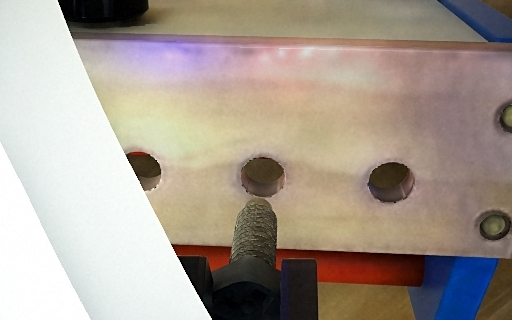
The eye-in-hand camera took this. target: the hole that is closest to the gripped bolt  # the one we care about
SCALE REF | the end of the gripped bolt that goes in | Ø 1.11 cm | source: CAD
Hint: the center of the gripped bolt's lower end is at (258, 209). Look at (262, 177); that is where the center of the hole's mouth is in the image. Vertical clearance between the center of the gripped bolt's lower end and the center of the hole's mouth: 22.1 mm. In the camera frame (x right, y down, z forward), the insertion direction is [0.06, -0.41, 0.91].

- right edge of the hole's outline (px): (285, 180)
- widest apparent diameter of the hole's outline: 44 px
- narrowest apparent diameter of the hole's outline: 40 px
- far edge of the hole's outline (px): (260, 197)
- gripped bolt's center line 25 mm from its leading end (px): (253, 254)
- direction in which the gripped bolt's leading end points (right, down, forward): [0.05, -0.37, 0.93]
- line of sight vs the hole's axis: 26°
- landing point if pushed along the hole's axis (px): (262, 176)
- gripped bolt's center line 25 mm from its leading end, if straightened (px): (252, 258)
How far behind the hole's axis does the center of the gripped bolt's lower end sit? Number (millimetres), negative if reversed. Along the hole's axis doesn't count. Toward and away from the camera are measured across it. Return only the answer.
0
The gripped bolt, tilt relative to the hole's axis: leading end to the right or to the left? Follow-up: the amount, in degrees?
1° left
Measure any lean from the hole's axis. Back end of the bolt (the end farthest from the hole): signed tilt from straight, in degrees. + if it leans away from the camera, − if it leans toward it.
-2°
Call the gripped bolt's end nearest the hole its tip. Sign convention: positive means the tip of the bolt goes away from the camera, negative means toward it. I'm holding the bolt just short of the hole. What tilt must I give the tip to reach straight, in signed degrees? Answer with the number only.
-2
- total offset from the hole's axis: 0 mm
